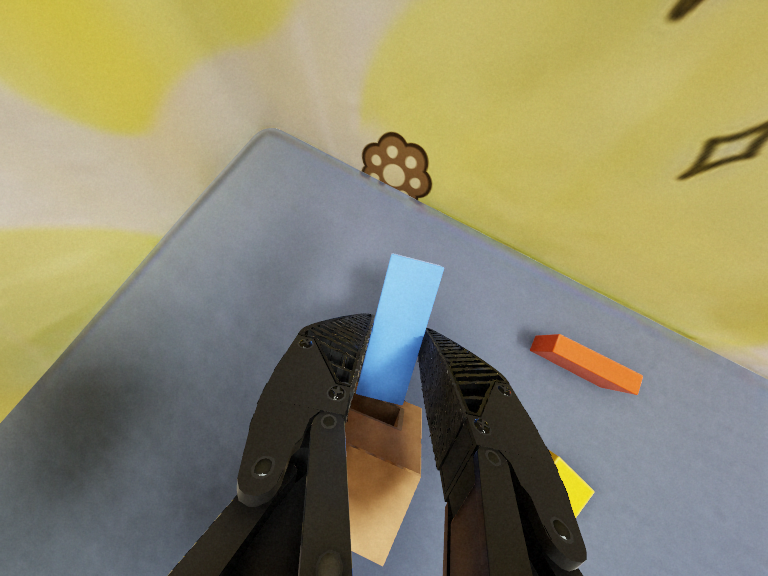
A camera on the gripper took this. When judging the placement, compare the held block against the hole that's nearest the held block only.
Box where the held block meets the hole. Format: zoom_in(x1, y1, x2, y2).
zoom_in(250, 210, 480, 440)
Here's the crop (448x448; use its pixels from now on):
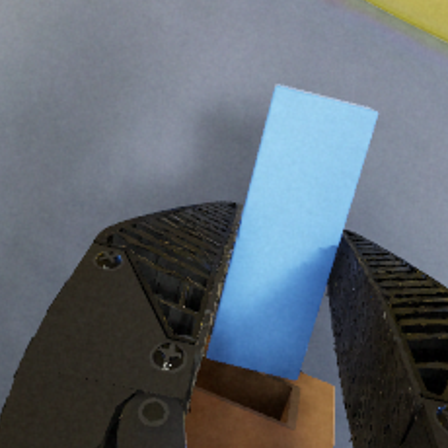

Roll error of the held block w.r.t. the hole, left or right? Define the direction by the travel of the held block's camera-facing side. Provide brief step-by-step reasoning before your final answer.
Across its leading end, its midline runs from (208, 345) to (296, 367)
Matched to the hole, that would run from (210, 341) to (296, 371)
So it's rolled about 8° right
=> Right

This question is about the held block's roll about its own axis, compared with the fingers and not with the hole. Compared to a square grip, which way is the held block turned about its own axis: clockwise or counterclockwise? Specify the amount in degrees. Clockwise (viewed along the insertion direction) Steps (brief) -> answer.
Across its leading end, its midline runs from (208, 345) to (296, 367)
Square in the fingers, that would run from (208, 346) to (296, 366)
So it's rolled about 2° clockwise
=> Clockwise, 2°

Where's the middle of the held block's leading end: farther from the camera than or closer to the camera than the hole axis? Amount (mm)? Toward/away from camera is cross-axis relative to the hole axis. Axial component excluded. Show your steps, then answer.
Leading end at (252, 356), hole at (242, 384)
Gap along the axis ≈ 5.1 mm
Pushed straight in, it lands at (247, 369)
Its miss has a component of 16.0 px farther from the camera
Scale that way ≈ 2.16 px/mm
Offset = 16.0 / 2.16 = 7.4 mm
=> Farther, 7.4 mm

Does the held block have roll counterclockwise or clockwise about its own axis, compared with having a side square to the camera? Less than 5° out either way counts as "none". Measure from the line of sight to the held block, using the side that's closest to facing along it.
Counterclockwise

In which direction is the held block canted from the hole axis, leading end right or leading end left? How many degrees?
Right, 3°

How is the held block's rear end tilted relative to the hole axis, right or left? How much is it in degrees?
Left, 3°

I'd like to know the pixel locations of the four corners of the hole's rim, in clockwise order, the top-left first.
(203, 350), (292, 387), (287, 424), (187, 382)

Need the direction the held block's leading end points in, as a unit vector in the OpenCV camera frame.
[-0.24, 0.95, 0.19]

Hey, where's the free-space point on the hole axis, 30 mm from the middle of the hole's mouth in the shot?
(273, 297)
